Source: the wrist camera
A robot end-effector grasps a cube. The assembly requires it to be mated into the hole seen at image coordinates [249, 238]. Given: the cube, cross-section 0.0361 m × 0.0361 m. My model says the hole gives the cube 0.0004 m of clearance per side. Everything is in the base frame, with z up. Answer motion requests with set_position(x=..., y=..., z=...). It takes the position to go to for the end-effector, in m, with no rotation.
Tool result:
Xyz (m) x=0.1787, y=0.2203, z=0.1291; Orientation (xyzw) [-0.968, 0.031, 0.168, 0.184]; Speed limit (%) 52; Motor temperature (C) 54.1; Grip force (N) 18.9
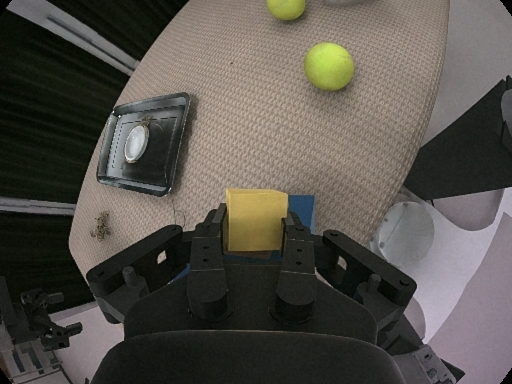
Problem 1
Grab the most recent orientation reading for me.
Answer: [-0.968, 0.031, 0.168, 0.184]
